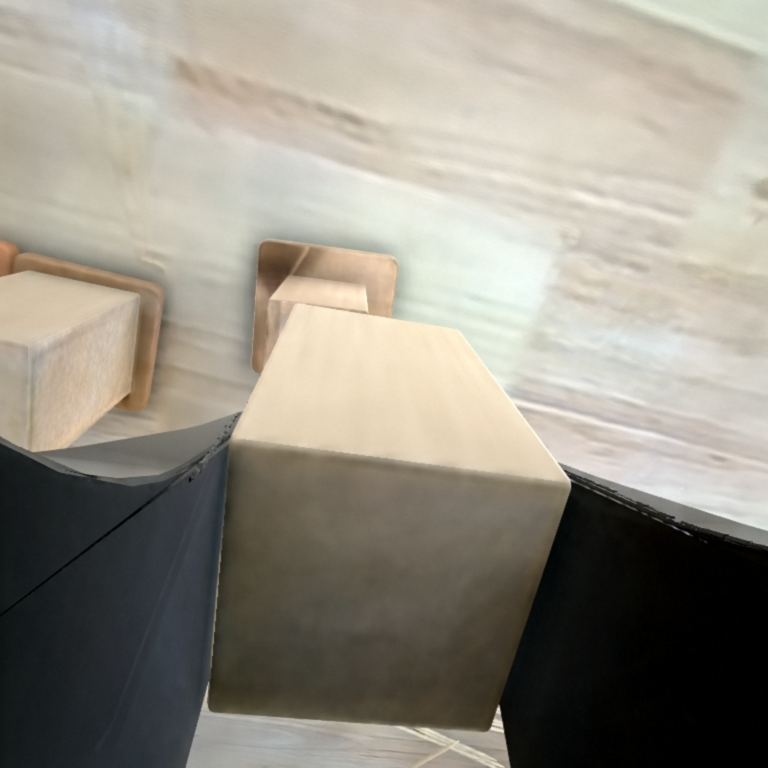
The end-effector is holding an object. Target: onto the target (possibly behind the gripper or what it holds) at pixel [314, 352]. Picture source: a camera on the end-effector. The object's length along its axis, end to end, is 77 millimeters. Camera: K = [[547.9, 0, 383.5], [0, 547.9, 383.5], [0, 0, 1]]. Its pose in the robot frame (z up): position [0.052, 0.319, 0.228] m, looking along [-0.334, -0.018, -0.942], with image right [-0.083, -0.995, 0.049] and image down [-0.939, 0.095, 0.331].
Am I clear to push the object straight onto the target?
Not yet. Move the object 16 mm left. Then push it straight on.
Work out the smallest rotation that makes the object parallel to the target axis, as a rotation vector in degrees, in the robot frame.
[0, 0, 0]
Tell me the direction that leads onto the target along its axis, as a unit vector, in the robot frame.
[0.00, 0.00, -1.00]
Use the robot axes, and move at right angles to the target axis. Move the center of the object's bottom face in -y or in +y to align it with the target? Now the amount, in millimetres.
+y, 15 mm
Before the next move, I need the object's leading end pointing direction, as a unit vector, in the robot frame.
[0.01, 0.01, -1.00]
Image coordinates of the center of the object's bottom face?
[365, 395]
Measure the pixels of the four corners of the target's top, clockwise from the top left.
[267, 297], [370, 311], [357, 403], [260, 392]
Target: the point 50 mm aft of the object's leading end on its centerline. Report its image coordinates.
[371, 496]
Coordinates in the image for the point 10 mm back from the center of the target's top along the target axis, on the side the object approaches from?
[311, 361]
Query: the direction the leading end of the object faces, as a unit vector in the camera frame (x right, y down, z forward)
[-0.05, -0.34, 0.94]
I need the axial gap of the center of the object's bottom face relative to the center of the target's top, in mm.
34 mm
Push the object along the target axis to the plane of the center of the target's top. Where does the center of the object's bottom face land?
[363, 359]
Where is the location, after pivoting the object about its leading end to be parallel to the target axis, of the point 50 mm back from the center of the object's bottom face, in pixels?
[370, 494]
